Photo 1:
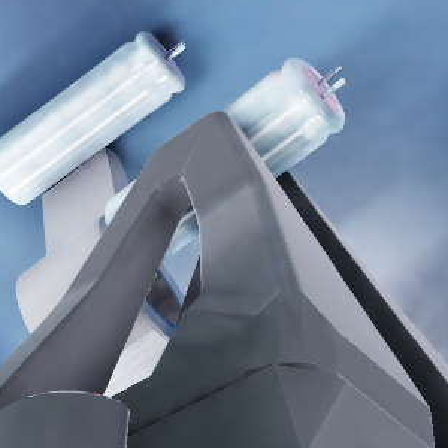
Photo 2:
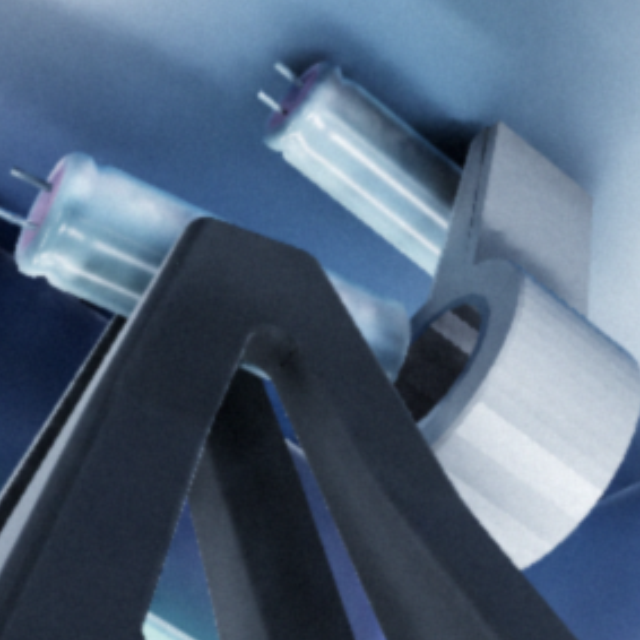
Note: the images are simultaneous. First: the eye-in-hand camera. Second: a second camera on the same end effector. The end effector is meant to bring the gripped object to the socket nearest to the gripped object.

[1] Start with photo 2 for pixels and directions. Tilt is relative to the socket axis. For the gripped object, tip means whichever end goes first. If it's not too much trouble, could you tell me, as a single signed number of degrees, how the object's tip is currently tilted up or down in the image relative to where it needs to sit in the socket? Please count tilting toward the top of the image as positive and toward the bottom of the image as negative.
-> +10.9°

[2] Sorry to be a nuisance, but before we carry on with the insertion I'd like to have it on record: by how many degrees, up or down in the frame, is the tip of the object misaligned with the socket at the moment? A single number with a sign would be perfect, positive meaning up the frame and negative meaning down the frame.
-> +10.9°

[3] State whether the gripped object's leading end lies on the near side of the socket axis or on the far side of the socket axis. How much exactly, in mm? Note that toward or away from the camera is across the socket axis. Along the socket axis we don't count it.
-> Far side, 8.5 mm

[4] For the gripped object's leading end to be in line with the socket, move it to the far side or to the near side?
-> Near side

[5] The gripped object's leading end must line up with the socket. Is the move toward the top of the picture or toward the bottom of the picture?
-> Up

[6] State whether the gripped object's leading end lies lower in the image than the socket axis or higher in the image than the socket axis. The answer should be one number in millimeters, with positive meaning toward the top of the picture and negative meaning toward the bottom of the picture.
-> -2.4

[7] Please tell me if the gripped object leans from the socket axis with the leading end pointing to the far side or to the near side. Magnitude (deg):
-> Far side, 2.9°
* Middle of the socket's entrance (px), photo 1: (152, 283)
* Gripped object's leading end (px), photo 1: (129, 235)
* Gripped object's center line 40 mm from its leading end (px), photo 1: (318, 91)
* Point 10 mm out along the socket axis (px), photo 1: (200, 249)
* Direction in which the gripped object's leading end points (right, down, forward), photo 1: [-0.73, 0.56, 0.39]
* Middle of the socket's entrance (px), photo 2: (428, 368)
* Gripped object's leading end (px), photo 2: (380, 361)
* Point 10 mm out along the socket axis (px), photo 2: (355, 315)
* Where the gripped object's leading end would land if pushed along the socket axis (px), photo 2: (392, 370)
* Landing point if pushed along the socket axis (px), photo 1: (121, 241)
